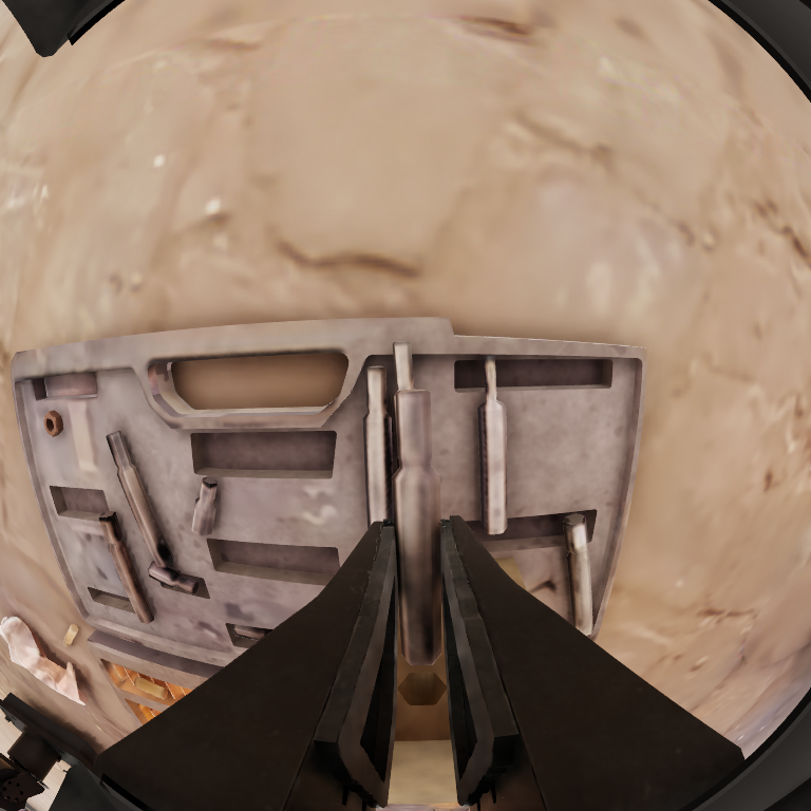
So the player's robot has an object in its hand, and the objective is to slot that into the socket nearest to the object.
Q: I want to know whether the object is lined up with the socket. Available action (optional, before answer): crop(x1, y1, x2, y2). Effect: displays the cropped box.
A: crop(280, 510, 500, 730)
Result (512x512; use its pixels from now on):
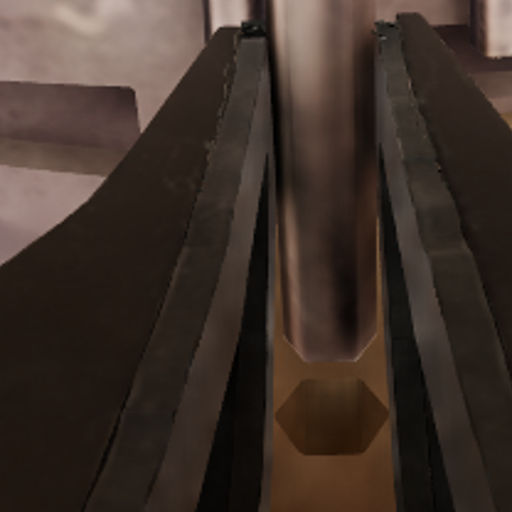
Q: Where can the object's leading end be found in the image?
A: (330, 340)
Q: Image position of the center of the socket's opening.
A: (331, 415)
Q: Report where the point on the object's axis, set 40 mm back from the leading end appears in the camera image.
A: (321, 51)
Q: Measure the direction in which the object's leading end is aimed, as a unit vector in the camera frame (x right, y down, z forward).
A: [0.04, 0.99, 0.10]
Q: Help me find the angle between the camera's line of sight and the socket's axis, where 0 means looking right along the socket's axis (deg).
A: 37°
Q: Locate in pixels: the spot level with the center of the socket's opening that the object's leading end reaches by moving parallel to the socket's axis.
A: (332, 417)
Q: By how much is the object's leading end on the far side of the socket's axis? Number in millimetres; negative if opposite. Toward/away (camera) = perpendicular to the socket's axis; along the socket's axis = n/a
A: 0
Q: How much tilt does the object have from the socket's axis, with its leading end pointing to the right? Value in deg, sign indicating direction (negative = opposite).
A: 0
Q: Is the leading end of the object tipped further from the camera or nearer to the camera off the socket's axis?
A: nearer
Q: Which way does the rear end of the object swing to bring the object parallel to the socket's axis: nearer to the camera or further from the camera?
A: nearer
